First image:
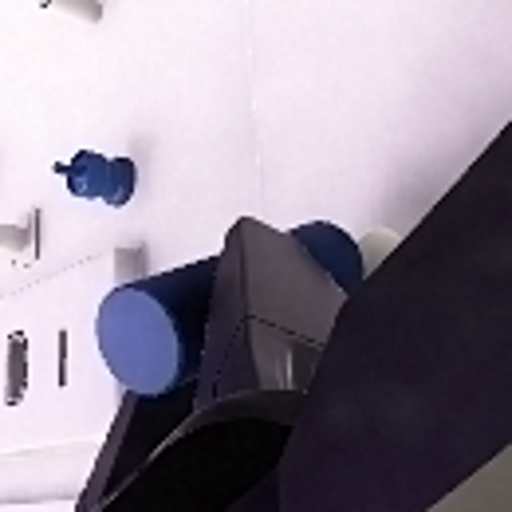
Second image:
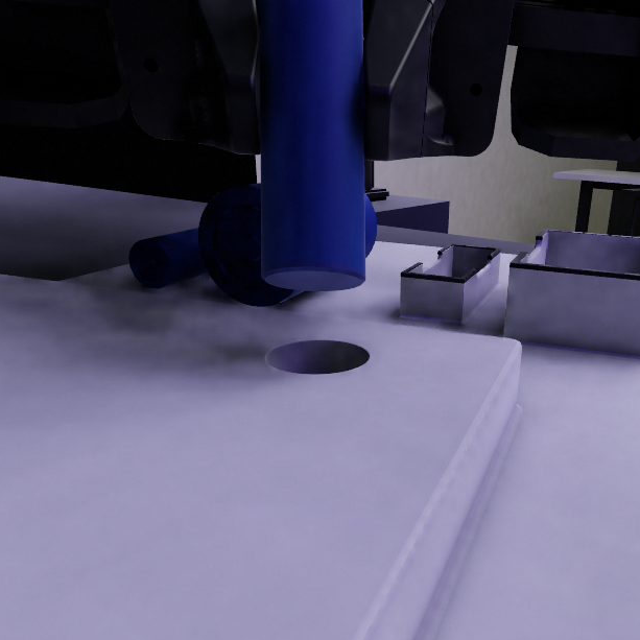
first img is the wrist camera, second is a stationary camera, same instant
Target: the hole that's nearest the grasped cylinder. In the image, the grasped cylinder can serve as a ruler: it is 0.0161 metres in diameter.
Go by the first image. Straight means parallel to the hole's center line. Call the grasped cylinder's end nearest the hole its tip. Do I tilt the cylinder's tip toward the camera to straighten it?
Yes.
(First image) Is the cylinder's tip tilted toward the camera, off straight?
No.
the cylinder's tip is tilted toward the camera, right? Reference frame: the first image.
no
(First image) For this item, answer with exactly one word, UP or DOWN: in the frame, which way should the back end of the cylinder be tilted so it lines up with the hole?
UP
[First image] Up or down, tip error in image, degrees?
Up 17.6°
